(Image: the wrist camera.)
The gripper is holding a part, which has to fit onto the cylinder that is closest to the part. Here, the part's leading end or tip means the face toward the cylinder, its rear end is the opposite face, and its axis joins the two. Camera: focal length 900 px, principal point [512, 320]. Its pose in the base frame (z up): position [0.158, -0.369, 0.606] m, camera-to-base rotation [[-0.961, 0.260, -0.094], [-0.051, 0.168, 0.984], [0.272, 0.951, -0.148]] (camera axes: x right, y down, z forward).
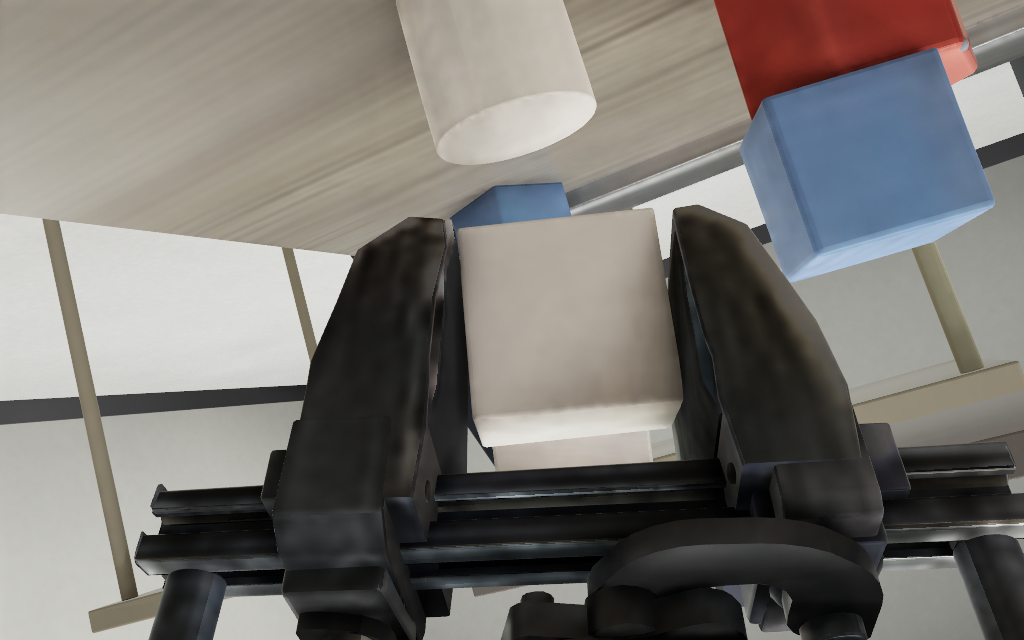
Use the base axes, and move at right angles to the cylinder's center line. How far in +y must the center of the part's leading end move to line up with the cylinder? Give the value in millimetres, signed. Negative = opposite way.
-0.6
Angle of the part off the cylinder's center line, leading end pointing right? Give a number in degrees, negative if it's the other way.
9
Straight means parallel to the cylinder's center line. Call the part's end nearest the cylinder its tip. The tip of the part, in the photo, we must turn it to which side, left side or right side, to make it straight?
left
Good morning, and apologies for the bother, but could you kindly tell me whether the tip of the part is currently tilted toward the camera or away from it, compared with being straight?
Away
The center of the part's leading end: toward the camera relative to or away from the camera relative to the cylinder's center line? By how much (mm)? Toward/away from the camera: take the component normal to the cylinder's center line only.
away, 0.3 mm
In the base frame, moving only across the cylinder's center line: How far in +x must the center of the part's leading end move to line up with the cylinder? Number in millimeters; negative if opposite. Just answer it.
-1.7
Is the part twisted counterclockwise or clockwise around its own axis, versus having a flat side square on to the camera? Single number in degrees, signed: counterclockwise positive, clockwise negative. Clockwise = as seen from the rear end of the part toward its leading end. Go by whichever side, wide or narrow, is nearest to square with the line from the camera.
-2
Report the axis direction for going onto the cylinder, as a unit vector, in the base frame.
[0.00, 0.00, -1.00]
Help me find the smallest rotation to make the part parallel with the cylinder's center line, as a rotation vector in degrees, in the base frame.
[-12, -11, 0]
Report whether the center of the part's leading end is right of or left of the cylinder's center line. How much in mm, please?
left, 1.8 mm
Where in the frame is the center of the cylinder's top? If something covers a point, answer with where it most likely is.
[517, 132]
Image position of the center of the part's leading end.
[556, 299]
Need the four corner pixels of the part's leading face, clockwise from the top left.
[456, 227], [654, 206], [626, 349], [488, 364]
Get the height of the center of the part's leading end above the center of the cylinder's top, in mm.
31.4 mm
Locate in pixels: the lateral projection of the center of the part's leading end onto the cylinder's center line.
[566, 296]
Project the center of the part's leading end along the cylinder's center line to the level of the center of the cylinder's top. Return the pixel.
[508, 135]
